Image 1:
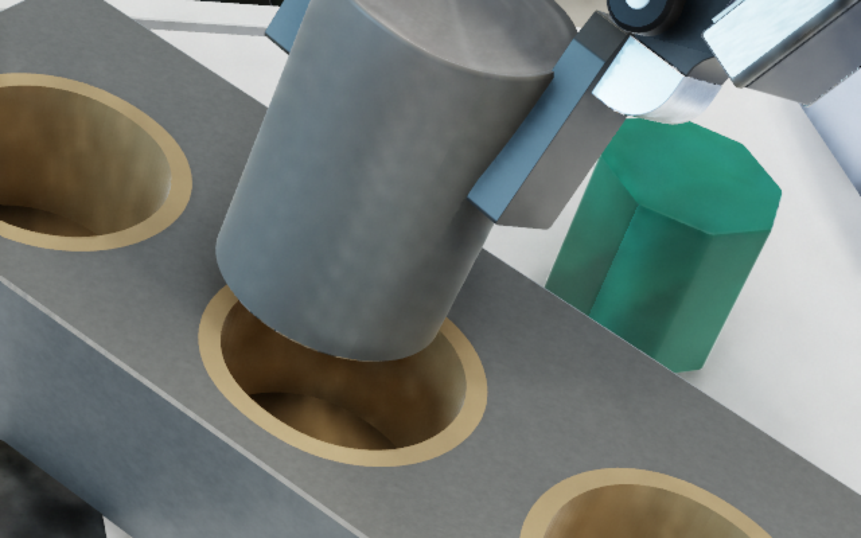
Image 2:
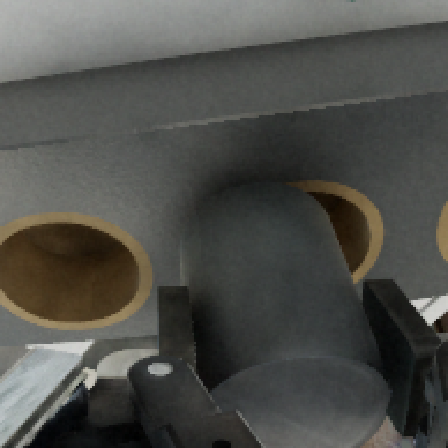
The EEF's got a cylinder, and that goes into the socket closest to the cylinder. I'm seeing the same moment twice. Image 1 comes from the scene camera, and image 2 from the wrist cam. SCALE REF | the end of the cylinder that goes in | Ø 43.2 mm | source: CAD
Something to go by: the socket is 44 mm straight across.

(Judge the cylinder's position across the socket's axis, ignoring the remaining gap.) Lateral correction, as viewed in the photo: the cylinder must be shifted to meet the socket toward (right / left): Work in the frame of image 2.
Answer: Right

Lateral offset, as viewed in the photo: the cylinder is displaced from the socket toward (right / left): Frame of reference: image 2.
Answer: Left

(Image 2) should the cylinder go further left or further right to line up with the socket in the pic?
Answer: further right

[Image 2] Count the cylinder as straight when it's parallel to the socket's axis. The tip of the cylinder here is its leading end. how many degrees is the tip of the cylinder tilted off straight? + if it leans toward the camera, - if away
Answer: -6°

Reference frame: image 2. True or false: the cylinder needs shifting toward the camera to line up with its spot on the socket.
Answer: False

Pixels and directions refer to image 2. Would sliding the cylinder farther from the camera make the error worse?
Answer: No

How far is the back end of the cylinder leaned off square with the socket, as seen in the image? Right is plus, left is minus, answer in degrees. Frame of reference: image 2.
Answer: 3°
